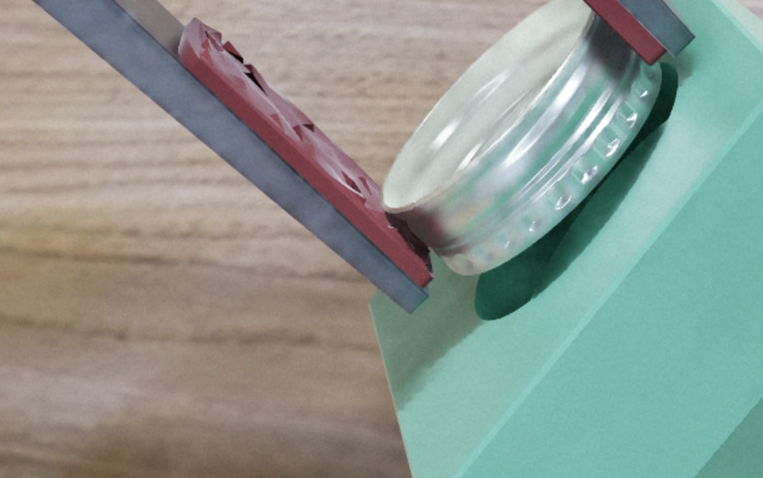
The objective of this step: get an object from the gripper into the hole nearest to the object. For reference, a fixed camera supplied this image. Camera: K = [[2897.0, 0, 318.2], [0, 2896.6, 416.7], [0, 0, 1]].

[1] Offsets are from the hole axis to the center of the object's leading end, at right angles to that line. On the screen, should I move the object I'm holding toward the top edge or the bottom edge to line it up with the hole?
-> bottom
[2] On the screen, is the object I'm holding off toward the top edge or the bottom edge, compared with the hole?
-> top
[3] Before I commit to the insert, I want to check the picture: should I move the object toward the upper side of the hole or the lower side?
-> Move it toward the lower side in the picture.
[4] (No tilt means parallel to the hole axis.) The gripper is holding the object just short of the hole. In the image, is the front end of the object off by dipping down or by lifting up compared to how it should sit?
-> down
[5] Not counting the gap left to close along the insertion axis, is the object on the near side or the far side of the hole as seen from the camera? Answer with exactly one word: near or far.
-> far
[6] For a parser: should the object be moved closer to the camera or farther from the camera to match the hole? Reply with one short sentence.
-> It should be moved closer to the camera.
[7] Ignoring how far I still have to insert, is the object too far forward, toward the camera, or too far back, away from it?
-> It's too far back.
